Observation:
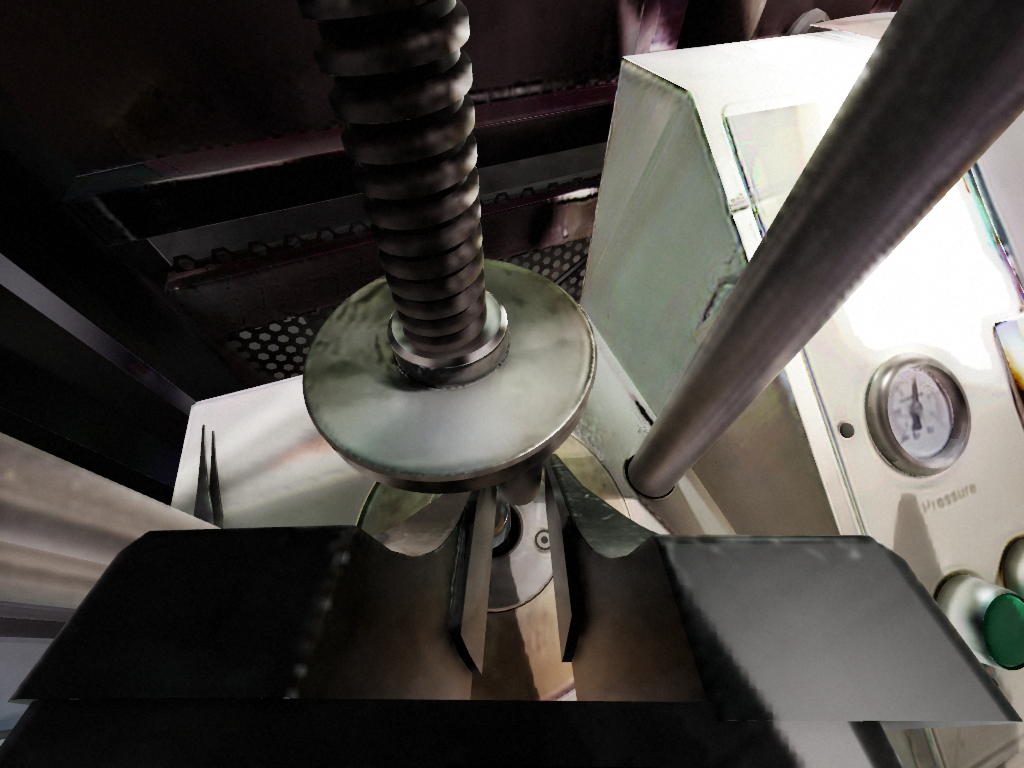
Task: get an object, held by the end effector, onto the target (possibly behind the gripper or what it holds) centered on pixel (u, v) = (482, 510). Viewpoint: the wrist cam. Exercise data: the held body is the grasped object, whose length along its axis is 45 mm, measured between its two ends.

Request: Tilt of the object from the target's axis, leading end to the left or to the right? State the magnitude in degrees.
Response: 1° right

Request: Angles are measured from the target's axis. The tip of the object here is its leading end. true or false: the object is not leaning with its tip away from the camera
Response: false

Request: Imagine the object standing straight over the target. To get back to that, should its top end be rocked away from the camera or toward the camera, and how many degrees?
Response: Away from the camera, 5 degrees.

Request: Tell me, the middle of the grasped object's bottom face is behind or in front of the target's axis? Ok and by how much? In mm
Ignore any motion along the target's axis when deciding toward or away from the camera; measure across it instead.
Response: 5.3 mm behind

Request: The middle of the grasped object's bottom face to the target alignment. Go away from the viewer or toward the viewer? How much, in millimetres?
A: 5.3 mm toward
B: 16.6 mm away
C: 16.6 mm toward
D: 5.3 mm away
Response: A

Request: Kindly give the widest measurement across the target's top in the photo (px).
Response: 57

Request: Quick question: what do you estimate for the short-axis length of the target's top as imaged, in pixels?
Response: 54

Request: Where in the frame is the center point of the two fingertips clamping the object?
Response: (518, 451)

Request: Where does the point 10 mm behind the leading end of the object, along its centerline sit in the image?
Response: (518, 477)

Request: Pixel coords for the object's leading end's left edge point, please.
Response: (497, 487)

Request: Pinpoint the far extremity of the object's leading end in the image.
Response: (515, 464)

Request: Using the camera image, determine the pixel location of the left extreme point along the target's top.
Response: (454, 514)

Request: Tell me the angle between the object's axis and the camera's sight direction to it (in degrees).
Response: 16

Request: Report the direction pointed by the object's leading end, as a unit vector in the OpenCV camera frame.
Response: [0.03, 0.52, 0.85]

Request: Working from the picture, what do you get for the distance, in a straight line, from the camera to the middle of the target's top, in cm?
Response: 16.9 cm

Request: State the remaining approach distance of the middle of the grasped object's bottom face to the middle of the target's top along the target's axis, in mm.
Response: 11.0 mm

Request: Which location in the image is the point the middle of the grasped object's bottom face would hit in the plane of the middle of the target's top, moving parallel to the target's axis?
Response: (518, 493)

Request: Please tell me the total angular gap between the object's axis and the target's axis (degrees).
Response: 5

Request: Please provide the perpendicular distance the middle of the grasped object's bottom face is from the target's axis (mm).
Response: 17.8
